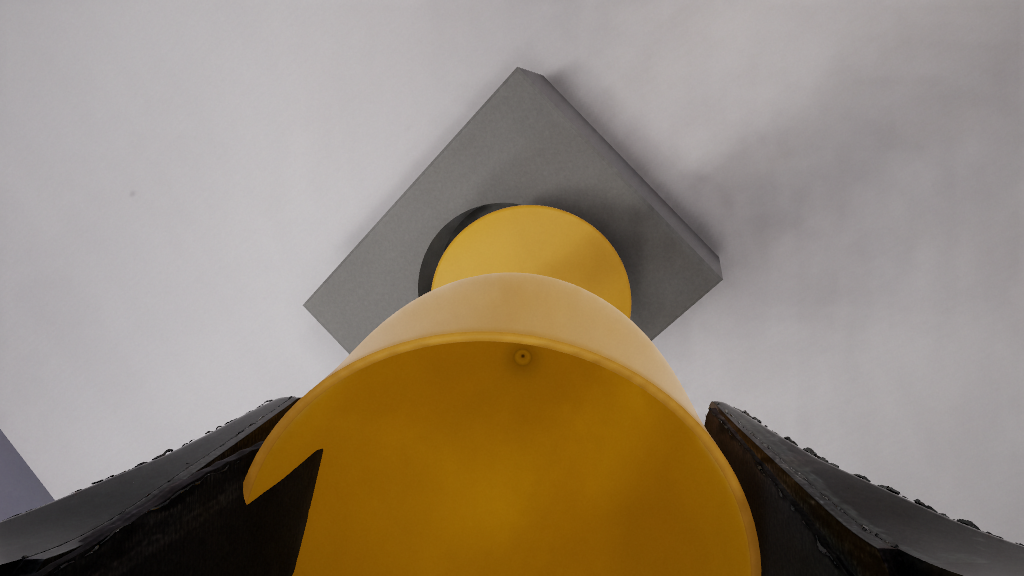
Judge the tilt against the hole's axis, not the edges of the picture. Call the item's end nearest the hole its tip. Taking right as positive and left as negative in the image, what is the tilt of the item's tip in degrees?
-10°
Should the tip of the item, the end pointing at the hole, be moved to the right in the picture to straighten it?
Yes
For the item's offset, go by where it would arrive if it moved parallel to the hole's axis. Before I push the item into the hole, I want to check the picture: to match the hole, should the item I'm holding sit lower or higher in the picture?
lower
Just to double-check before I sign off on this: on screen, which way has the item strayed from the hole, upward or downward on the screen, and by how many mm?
Upward, 5.6 mm
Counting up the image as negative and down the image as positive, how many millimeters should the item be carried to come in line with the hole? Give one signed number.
+5.6 mm
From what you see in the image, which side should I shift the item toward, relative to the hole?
The left
